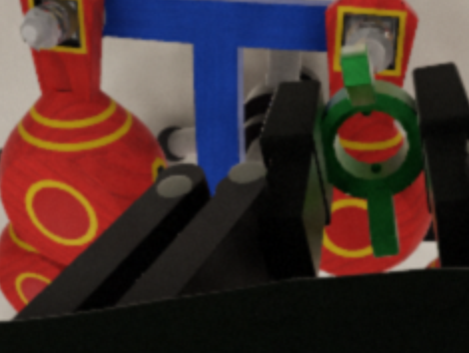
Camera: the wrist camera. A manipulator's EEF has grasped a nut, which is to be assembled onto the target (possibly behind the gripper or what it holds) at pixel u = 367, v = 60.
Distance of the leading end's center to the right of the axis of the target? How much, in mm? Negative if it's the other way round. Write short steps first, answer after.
Leading end at (371,129), target at (367,60)
Gap along the axis ≈ 29.0 mm
Pushed straight on, it lands at (378,73)
Its miss has a component of 12.5 px to the right
Scale that way ≈ 4.69 px/mm
Offset = 12.5 / 4.69 = 2.7 mm
=> 2.7
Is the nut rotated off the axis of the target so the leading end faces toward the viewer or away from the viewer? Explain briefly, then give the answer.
Leading end at (371,129)
10 mm back along its center line: (371,146)
If it were straight, that would be at (368,155)
The difference has a component of 8.8 px toward the viewer
At about 5.55 px/mm, that's 8.8 / 5.55 = 1.6 mm
Its back end leans asin(1.6 / 10) = 9° that way, so its leading end points away from the viewer
=> away
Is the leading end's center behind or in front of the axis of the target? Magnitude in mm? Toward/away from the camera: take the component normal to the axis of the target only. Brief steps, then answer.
Leading end at (371,129), target at (367,60)
Gap along the axis ≈ 29.0 mm
Pushed straight on, it lands at (378,73)
Its miss has a component of 10.7 px away from the viewer
Scale that way ≈ 4.38 px/mm
Offset = 10.7 / 4.38 = 2.4 mm
=> behind, 2.4 mm
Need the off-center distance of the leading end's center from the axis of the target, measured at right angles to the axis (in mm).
3.6 mm
